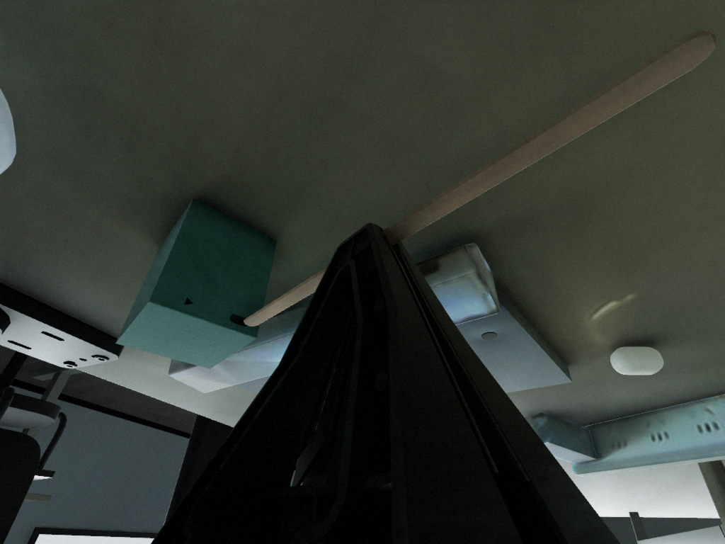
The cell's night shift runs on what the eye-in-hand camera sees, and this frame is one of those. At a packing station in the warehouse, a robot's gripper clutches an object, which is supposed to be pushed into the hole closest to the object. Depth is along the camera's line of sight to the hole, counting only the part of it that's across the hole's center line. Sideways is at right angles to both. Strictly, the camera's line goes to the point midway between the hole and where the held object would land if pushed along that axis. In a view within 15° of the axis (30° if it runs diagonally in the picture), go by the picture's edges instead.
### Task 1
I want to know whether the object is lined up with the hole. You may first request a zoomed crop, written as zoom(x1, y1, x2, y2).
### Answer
zoom(200, 270, 300, 370)
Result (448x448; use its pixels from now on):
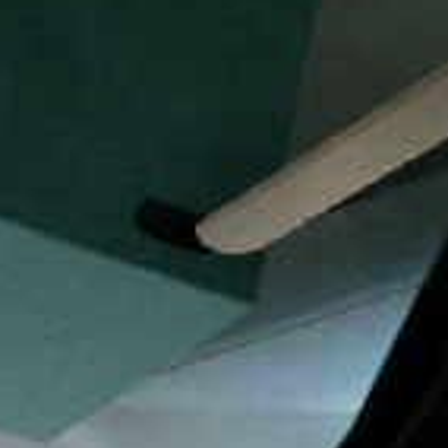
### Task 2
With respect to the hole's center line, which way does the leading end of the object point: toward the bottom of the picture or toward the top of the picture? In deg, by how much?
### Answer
Up, 2 deg
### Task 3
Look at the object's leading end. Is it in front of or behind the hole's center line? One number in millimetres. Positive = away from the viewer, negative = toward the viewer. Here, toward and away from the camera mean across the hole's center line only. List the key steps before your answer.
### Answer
Leading end at [215, 244], hole at [177, 226]
Gap along the axis ≈ 9.1 mm
Pushed straight in, it lands at [168, 278]
Its miss has a component of 39.6 px toward the viewer
Scale that way ≈ 9.85 px/mm
Offset = 39.6 / 9.85 = 4.0 mm
Answer: -4.0
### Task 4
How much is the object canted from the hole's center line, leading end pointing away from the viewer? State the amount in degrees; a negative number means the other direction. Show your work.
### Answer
If it were straight, the object would be seen about 33° from end-on
It's seen about 30° from end-on
Its tail end leans 33 - 30 = 3° toward the viewer, so its leading end points away from the viewer
Answer: 3
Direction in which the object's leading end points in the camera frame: [-0.66, 0.37, 0.65]
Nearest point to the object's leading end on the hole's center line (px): [224, 191]
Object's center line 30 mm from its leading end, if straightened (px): [402, 108]
